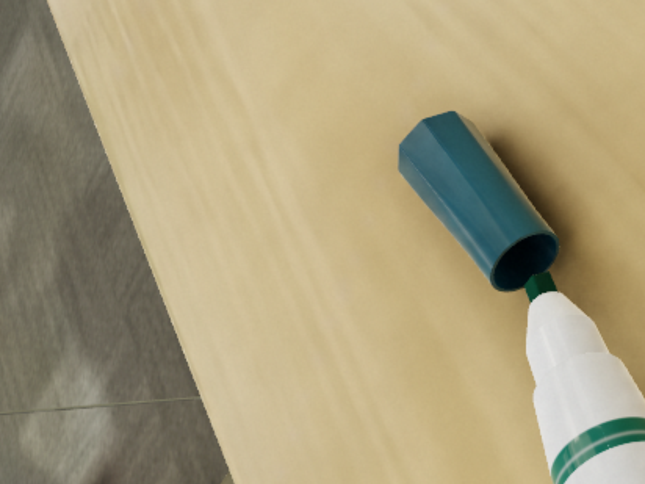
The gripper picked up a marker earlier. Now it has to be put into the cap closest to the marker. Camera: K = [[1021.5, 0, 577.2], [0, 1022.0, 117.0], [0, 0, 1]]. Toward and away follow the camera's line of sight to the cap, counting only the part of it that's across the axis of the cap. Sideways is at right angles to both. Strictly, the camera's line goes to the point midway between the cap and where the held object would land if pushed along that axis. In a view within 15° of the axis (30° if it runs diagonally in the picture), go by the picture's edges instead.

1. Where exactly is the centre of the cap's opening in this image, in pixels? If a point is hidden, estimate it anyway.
(525, 261)

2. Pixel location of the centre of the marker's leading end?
(538, 274)

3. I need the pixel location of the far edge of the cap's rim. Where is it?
(537, 277)

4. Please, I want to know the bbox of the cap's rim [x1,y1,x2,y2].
[493, 234, 556, 289]

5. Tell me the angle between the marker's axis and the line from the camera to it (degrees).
49

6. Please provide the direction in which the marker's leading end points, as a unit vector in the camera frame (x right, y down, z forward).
[-0.32, -0.59, 0.74]

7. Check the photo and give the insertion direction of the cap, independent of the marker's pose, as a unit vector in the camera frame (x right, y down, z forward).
[-0.55, -0.58, 0.60]

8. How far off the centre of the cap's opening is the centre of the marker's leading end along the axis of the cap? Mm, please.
5.3 mm

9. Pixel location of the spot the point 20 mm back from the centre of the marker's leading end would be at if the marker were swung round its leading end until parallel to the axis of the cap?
(603, 357)

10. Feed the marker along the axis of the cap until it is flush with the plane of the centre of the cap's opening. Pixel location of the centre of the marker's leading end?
(522, 254)

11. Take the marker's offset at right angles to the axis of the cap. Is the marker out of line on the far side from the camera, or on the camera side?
On the camera side, 2.5 mm.

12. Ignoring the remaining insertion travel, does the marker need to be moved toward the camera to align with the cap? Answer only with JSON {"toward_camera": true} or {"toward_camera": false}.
{"toward_camera": false}

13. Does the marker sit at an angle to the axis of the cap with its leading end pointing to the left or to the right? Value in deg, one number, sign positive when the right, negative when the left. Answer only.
+12

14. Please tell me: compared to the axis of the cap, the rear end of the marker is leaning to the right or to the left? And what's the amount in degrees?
12 degrees left

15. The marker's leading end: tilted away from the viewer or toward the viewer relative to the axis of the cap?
away

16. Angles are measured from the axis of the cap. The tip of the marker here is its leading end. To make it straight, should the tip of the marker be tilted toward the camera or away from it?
The tip should be tilted 10° toward the camera.
